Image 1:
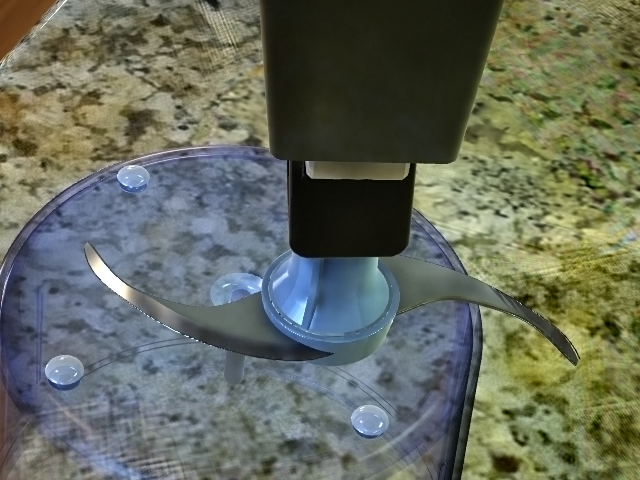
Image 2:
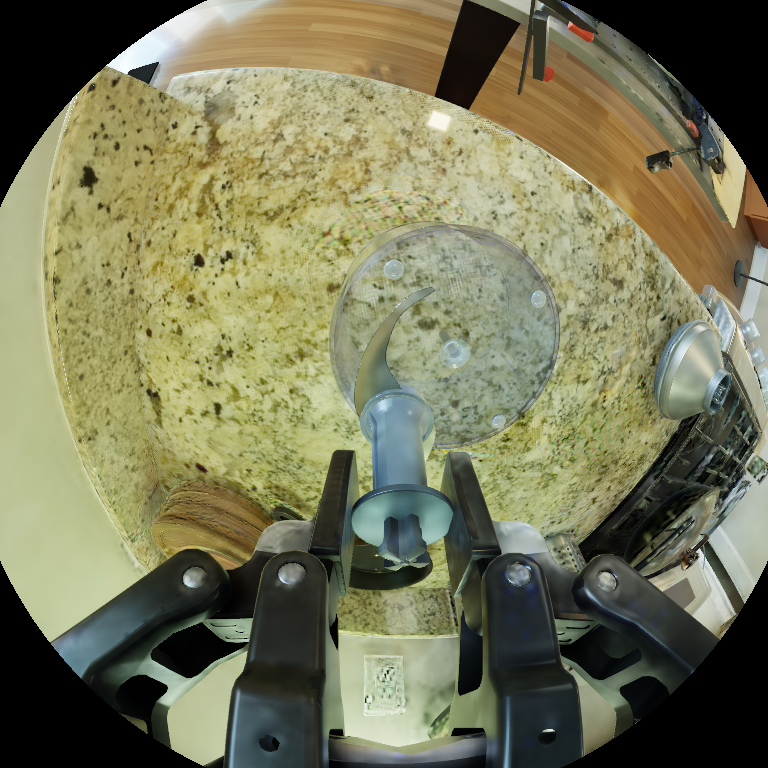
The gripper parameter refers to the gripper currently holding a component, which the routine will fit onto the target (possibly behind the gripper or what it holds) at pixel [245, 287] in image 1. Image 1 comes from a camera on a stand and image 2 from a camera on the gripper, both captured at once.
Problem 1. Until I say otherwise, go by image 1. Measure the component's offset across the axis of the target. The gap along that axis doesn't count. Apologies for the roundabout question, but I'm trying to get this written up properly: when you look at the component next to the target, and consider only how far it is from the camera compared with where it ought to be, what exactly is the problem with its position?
It's too close to the camera
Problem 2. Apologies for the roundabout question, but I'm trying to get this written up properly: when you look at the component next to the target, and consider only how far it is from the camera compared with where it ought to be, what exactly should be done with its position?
Move it farther from the camera
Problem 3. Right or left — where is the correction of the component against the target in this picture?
Left
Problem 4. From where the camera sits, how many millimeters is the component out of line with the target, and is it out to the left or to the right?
18.9 mm, to the right
